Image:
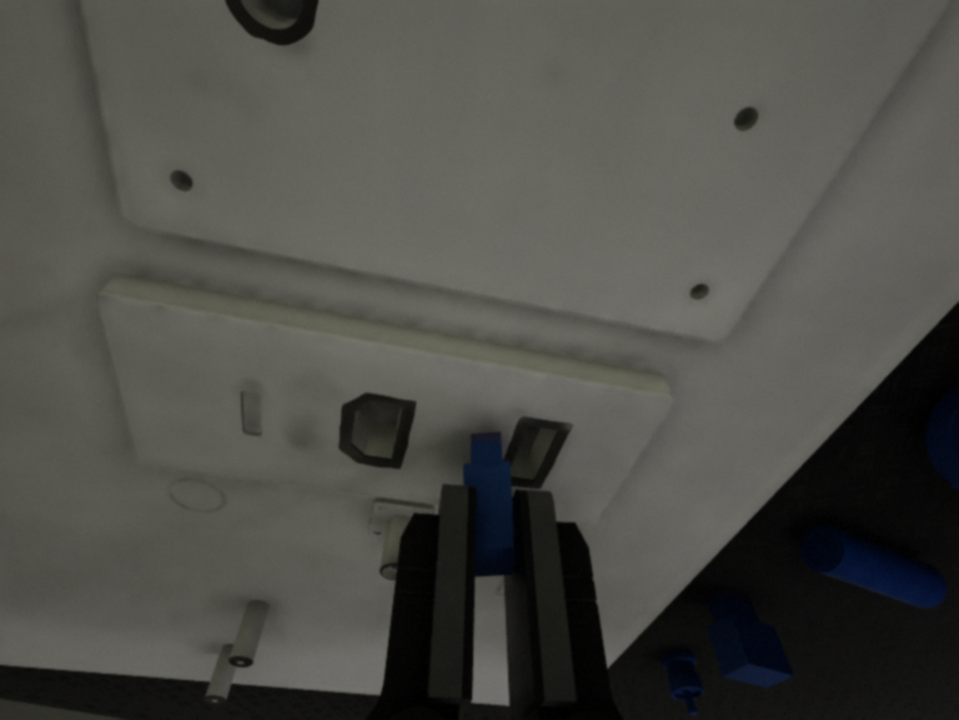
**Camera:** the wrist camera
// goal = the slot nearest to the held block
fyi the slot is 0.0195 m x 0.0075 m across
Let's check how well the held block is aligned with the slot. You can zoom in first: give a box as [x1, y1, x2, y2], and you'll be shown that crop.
[350, 370, 590, 610]
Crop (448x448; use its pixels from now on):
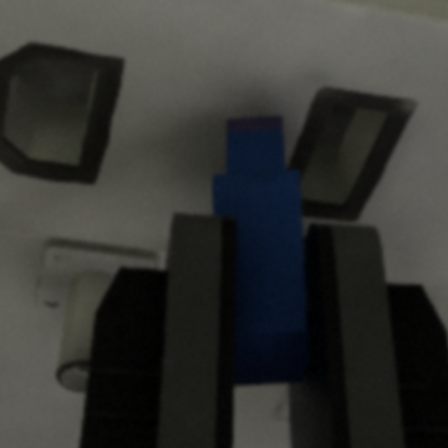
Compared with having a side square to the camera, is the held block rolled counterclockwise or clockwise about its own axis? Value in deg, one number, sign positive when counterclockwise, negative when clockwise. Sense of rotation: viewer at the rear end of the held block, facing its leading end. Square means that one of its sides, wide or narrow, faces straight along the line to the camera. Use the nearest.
2.3
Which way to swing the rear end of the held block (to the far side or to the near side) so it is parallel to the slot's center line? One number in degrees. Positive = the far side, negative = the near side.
0.7
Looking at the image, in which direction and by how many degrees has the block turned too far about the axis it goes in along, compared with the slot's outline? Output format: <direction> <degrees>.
counterclockwise 17.7
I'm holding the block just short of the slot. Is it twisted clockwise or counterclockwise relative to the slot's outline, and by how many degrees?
Counterclockwise, 17.7 degrees.
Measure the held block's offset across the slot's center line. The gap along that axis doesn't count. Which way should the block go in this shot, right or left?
It should go right.
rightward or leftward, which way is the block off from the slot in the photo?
leftward
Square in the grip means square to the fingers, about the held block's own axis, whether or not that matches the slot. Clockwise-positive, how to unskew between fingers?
+11.3°
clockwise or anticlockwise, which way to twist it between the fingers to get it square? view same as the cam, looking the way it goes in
clockwise
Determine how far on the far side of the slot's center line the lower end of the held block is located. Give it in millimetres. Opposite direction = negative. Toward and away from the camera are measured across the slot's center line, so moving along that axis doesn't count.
-3
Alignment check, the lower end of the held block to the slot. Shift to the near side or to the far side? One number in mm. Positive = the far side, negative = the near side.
3
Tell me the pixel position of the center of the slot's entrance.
(339, 159)
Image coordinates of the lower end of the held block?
(259, 168)
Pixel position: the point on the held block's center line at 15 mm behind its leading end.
(263, 271)
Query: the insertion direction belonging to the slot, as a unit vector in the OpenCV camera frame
[-0.01, -0.64, 0.77]
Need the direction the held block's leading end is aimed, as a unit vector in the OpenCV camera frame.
[-0.01, -0.63, 0.78]
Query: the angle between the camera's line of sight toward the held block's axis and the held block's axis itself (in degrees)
49.4
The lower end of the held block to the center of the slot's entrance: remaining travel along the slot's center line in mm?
3 mm
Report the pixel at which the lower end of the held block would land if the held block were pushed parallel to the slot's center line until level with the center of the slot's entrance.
(259, 149)
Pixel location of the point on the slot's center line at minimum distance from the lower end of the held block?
(341, 177)
